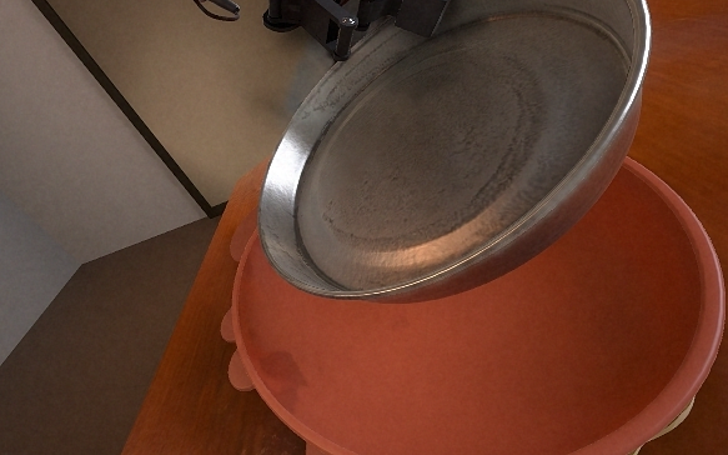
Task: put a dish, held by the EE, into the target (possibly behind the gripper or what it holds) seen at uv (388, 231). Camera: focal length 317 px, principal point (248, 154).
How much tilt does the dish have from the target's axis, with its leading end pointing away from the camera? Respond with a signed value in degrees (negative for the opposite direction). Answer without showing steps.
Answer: 7
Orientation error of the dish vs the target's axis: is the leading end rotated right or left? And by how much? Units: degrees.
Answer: 18° right
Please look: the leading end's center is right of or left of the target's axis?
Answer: Right
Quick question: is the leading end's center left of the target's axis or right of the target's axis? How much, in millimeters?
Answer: 20 mm right
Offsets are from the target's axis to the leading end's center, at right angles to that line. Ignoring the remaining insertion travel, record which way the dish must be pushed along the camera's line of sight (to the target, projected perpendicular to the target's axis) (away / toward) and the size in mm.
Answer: Toward, 17 mm
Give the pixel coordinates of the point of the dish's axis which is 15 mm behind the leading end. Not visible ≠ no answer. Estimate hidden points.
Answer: (380, 125)
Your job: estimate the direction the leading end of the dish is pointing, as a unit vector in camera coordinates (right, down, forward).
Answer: [0.78, 0.54, 0.31]
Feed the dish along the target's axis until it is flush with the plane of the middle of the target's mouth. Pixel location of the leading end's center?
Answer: (423, 189)
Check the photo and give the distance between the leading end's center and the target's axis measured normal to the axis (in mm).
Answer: 26
